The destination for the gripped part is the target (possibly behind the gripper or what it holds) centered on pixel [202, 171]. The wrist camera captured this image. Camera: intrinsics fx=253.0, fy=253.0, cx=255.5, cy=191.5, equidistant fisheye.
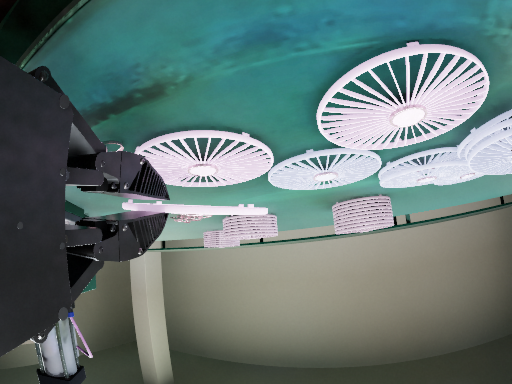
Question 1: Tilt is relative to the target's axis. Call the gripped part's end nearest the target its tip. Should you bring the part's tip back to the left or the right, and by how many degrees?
The left, 3°
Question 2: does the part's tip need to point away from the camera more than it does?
yes
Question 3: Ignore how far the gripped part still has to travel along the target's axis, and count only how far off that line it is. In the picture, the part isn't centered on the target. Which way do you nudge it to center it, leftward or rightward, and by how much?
Rightward, 7.8 mm
